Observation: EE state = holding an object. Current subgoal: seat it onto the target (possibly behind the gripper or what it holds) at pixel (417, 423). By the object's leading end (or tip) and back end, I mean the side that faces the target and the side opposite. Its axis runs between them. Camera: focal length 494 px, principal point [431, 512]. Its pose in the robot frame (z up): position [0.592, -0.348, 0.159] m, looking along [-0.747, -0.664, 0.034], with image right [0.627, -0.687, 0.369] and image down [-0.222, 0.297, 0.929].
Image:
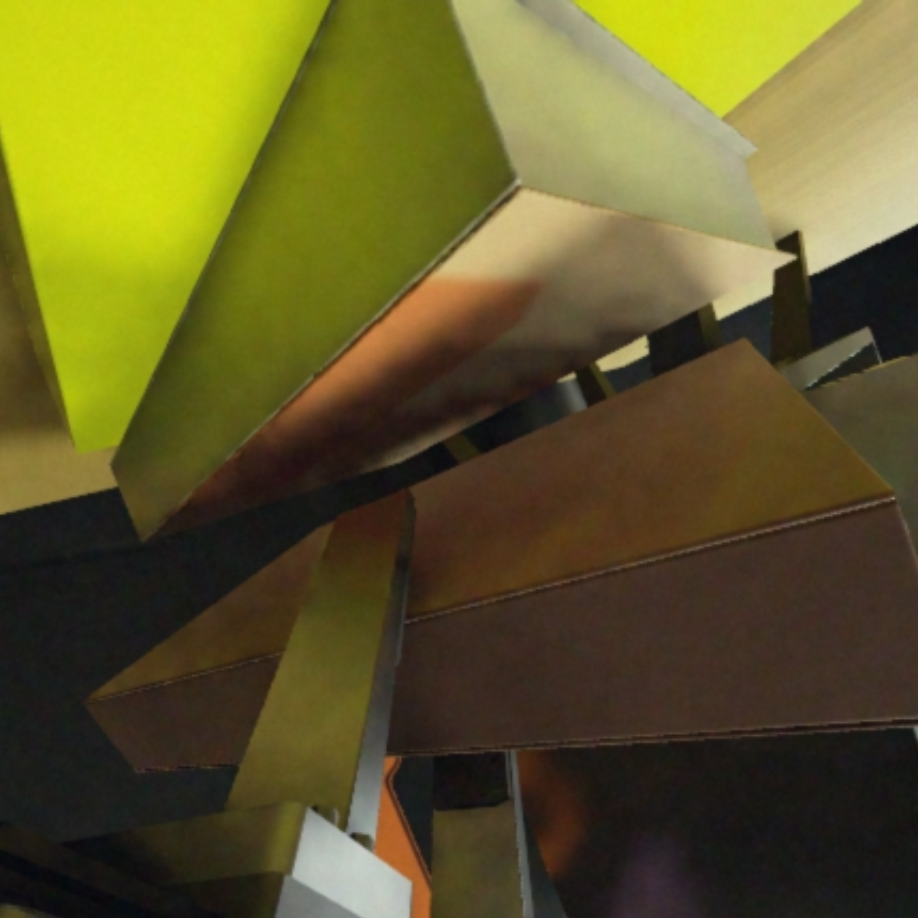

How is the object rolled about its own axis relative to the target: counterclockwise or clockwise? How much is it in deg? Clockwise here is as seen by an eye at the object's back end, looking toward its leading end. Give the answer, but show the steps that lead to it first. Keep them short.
Across its leading end, its midline runs from [228, 593] to [780, 373]
Matched to the target, that would run from [276, 559] to [783, 414]
So it's rolled about 16° clockwise
Answer: clockwise, 16°
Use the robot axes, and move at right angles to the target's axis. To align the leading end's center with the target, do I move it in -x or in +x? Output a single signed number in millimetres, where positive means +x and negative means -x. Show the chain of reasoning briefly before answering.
Move right ≈ 18.6 mm, along [0.66, -0.75, 0.00]
Move away from the camera ≈ -1.1 mm, along [-0.75, -0.66, 0.00]
x: 18.6 × 0.66 + -1.1 × -0.75 = 13.1 mm
Answer: 13.1
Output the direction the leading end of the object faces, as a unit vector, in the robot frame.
[0.04, 0.20, -0.98]
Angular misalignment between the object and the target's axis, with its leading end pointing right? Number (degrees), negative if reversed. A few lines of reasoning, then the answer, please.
Leading end at [407, 522]
30 mm back along its center line: [441, 581]
If it were straight, that would be at [434, 588]
The difference has a component of 8.9 px right
At about 2.35 px/mm, that's 8.9 / 2.35 = 3.8 mm
Its back end leans asin(3.8 / 30) = 7° that way, so its leading end points left
Answer: -7
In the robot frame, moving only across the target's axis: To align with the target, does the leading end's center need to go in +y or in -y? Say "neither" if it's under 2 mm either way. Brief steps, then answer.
Move right ≈ 18.6 mm, along [0.66, -0.75, 0.00]
Move away from the camera ≈ -1.1 mm, along [-0.75, -0.66, 0.00]
y: 18.6 × -0.75 + -1.1 × -0.66 = -13.2 mm
Answer: -y
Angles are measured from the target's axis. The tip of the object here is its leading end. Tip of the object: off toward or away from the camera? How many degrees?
Toward, 9°
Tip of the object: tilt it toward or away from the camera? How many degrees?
Away, 9°
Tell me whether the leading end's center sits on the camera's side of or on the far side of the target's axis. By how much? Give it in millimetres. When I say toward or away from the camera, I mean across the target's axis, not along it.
Hard to tell from this view: somewhere between 11.0 mm to the camera's side and 14.0 mm to the far side. A closer look or another angle would help.
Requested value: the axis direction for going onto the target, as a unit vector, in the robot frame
[0.00, 0.00, -1.00]
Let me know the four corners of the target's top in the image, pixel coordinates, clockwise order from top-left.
[140, 543], [522, 189], [799, 256], [399, 462]
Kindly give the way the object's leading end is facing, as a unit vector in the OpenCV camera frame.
[-0.48, -0.86, -0.19]
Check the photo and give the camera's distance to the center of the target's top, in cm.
20.8 cm
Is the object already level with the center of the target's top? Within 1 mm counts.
no
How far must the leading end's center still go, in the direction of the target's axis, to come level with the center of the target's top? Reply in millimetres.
36.6 mm
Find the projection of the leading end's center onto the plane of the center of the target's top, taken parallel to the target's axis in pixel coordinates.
[375, 440]
